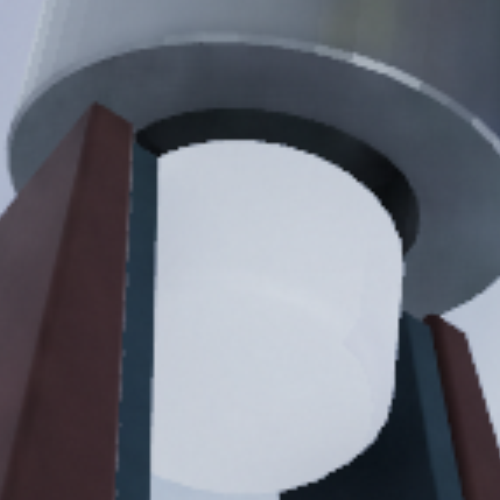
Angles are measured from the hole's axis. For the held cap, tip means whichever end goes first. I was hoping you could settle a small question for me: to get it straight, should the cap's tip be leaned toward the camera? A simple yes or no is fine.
Yes

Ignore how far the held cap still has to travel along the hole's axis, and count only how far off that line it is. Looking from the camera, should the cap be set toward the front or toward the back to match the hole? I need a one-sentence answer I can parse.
It should be set toward the back.

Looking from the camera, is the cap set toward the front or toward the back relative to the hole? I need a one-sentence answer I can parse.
It is set toward the front.
